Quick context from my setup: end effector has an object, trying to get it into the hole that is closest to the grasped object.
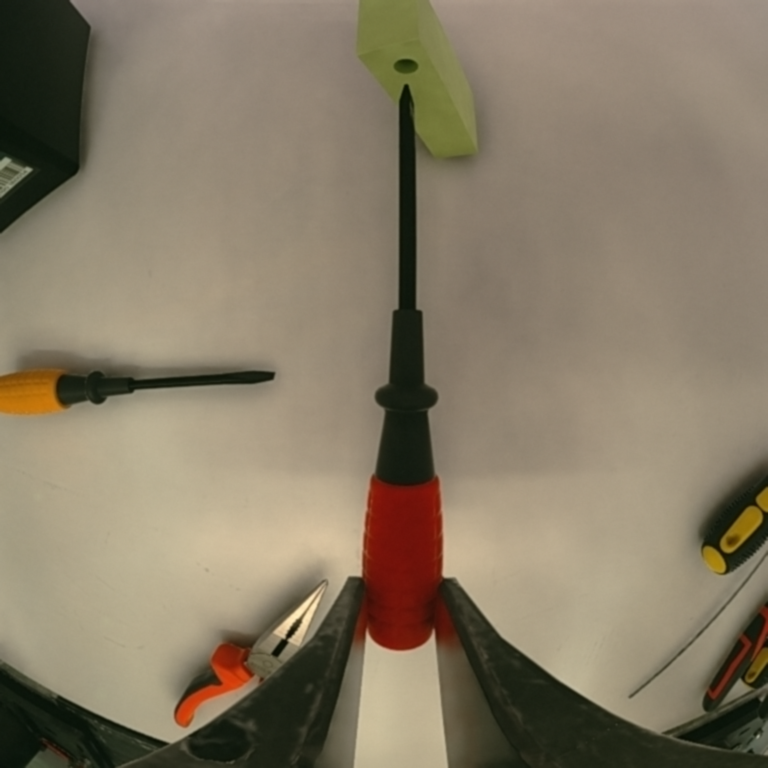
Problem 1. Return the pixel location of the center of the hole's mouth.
(405, 66)
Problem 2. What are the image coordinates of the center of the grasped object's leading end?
(406, 84)
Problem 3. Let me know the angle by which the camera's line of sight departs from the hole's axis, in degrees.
49°
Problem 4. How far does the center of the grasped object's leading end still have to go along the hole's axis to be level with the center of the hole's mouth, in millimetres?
5.9 mm
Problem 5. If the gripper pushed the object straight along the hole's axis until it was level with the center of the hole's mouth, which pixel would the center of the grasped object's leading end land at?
(406, 70)
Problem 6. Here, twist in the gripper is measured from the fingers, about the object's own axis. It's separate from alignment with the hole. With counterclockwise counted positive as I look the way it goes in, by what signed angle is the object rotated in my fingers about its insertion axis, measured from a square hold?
22°
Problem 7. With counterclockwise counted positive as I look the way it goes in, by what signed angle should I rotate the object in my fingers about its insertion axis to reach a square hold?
-22°
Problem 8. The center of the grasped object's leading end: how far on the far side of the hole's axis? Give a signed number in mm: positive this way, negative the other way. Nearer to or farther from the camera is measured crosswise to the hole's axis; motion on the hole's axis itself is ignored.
1.9
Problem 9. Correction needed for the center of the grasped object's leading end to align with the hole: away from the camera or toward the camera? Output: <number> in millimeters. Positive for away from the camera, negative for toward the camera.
-1.9
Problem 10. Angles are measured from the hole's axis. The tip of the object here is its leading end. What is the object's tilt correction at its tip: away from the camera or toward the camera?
The tip needs 3° away from the camera.
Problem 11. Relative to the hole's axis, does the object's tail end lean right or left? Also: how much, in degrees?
0°
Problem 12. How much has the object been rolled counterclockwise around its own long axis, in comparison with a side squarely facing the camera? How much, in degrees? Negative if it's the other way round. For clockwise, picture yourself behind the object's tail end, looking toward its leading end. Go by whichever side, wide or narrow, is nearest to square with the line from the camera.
20
